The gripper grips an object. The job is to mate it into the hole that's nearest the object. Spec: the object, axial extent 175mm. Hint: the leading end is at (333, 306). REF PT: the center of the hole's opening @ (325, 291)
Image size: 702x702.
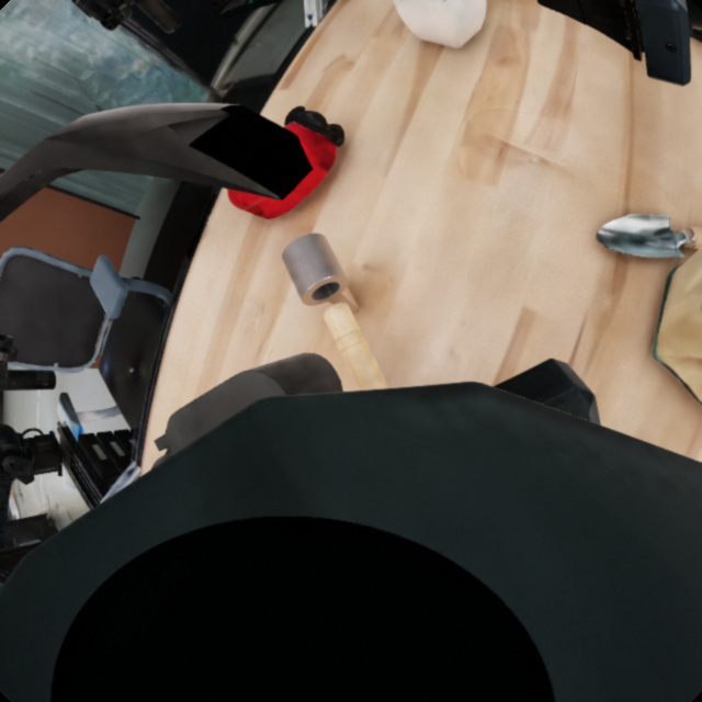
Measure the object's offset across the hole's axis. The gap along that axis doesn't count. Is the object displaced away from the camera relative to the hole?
Yes

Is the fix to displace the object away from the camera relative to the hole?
No

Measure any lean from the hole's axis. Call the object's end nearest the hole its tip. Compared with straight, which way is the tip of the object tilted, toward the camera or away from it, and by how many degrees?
Toward the camera, 11°

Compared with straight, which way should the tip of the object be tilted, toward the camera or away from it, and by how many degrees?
Away from the camera, 11°
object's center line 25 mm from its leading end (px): (351, 342)
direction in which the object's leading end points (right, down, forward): [-0.45, -0.89, 0.04]
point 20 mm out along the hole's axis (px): (340, 320)
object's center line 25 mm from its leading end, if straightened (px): (351, 341)
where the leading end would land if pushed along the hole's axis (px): (329, 299)
